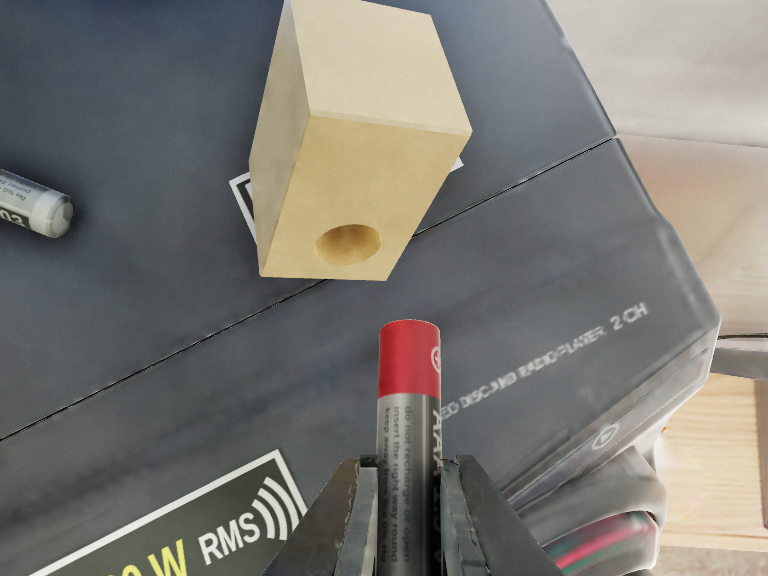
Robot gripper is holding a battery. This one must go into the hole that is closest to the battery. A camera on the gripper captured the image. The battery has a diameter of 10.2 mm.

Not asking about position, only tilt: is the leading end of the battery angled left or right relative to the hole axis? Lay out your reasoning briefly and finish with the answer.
Leading end at (409,322)
30 mm back along its center line: (408,507)
If it were straight, that would be at (451,499)
The difference has a component of 44.0 px left
At about 6.72 px/mm, that's 44.0 / 6.72 = 6.5 mm
Its rear end leans asin(6.5 / 30) = 13° that way, so its leading end points right
Answer: right
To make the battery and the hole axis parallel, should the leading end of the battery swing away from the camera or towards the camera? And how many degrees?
5° away
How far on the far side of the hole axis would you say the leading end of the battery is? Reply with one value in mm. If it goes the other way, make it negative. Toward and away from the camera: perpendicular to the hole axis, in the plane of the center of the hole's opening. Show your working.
Leading end at (409,322), hole at (348,245)
Gap along the axis ≈ 18.6 mm
Pushed straight in, it lands at (389,236)
Its miss has a component of 0.2 px towards the camera
Scale that way ≈ 3.12 px/mm
Offset = 0.2 / 3.12 = 0.1 mm
Answer: -0.1
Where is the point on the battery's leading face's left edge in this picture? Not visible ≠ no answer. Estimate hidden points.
(381,323)
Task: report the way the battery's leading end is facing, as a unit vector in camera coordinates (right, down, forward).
[0.03, -0.90, 0.43]
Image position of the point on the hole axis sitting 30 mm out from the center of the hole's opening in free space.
(376,394)
